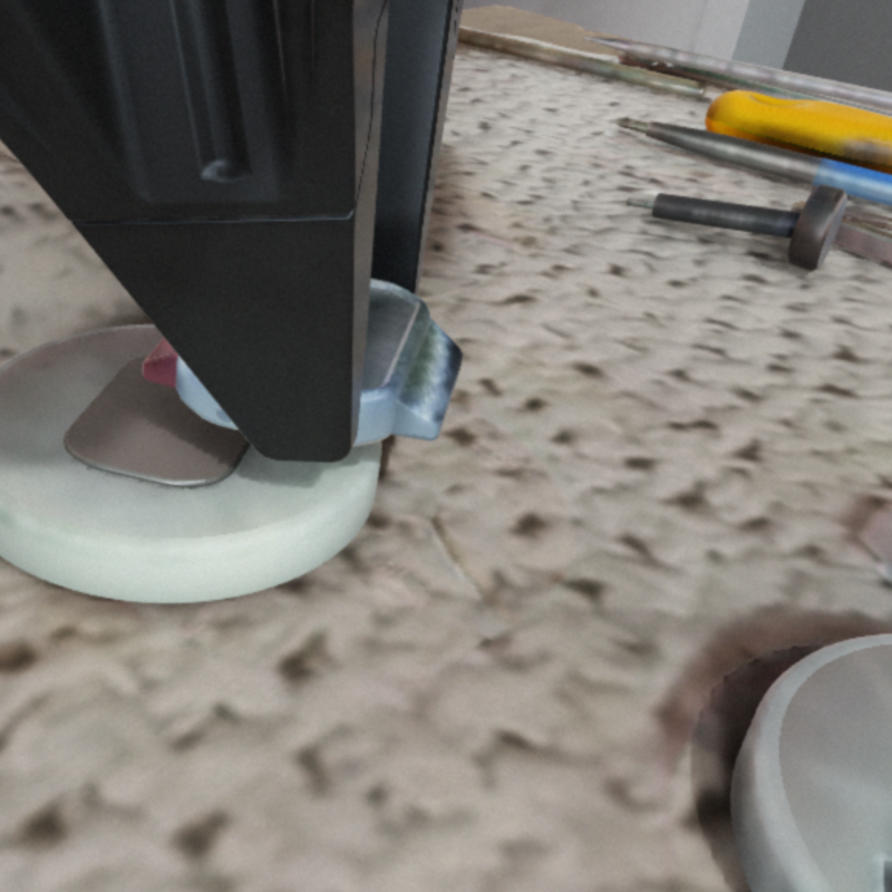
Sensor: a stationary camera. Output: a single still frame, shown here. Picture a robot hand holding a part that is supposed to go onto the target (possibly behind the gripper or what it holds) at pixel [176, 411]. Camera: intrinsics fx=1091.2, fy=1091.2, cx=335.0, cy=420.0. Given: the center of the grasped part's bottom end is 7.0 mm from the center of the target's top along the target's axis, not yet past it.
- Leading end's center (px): (307, 373)
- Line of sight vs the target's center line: 58 degrees
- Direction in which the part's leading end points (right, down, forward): [-0.09, 0.84, 0.53]
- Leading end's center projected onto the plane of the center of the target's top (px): (302, 418)
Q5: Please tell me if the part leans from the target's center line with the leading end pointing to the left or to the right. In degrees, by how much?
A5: 0 degrees
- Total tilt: 1 degree
